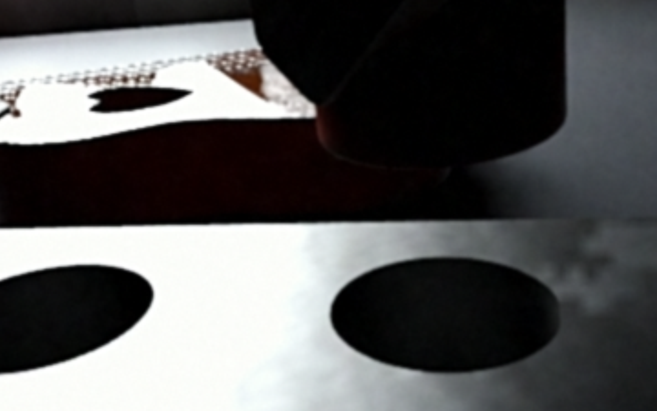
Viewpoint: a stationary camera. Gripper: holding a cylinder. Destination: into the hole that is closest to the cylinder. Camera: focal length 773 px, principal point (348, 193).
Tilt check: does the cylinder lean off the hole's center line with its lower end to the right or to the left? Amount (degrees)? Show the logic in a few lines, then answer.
Lower end at (440, 127)
10 mm back along its center line: (434, 44)
If it were straight, that would be at (440, 43)
The difference has a component of 6.0 px to the left
At about 8.84 px/mm, that's 6.0 / 8.84 = 0.7 mm
Its rear end leans asin(0.7 / 10) = 4° that way, so its lower end points to the right
So: right, 4 degrees
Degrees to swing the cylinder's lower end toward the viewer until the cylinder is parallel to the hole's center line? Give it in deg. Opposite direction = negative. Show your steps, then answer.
If it were straight, the cylinder would be seen about 73° from end-on
It's seen about 71° from end-on
Its rear end leans 73 - 71 = 2° toward the viewer, so its lower end points away from the viewer
So: 2
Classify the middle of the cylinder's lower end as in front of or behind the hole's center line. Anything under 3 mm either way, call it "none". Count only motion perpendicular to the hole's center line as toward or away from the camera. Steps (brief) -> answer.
Lower end at (440, 127), hole at (444, 307)
Gap along the axis ≈ 23.9 mm
Pushed straight in, it lands at (441, 304)
Its miss has a component of 2.4 px away from the viewer
Scale that way ≈ 3.87 px/mm
Offset = 2.4 / 3.87 = 0.6 mm
So: none
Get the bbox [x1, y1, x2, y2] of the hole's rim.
[329, 256, 561, 373]
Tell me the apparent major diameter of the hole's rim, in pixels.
233 px
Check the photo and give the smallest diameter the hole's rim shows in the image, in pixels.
116 px
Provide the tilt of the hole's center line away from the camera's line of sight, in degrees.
60 degrees
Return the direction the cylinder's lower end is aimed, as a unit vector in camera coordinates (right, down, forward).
[0.12, 0.92, 0.38]
